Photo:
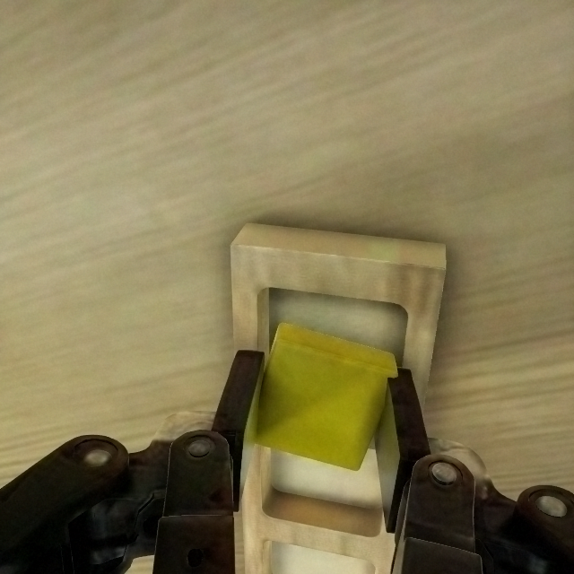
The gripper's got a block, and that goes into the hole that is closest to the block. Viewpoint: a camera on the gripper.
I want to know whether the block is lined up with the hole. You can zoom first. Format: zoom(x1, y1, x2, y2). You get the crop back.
zoom(180, 180, 490, 490)
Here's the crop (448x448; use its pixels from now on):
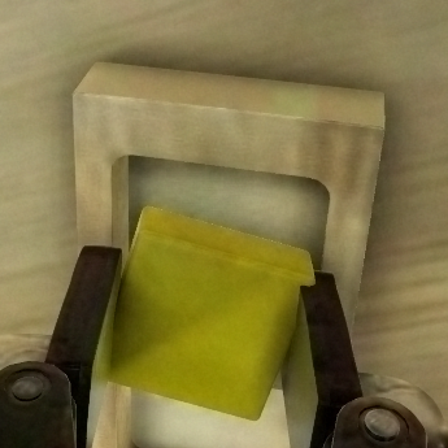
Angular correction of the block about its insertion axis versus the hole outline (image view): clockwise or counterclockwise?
counterclockwise
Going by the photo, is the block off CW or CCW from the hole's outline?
It's off 14° CW.
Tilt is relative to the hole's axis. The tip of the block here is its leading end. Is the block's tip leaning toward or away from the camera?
It's leaning away from the camera.
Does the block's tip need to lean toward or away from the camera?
It needs to lean toward the camera.
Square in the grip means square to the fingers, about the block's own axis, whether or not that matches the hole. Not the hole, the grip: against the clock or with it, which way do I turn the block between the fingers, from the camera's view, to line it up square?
against
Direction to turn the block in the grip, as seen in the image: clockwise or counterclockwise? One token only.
counterclockwise
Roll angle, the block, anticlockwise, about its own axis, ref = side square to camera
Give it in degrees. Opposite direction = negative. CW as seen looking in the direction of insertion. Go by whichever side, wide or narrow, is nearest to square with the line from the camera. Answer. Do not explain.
-16
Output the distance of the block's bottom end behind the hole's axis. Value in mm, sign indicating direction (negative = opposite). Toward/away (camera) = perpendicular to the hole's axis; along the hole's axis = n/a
6.5
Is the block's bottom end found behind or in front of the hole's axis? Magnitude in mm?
behind, 6.5 mm
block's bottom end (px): (202, 298)
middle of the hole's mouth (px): (214, 256)
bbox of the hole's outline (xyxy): [110, 152, 333, 351]
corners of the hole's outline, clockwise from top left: (110, 152), (333, 181), (310, 351), (113, 319)
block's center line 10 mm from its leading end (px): (201, 329)
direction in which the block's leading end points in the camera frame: [0.06, -0.38, 0.92]
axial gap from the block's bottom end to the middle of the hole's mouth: 5.1 mm
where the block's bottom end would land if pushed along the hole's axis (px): (207, 282)
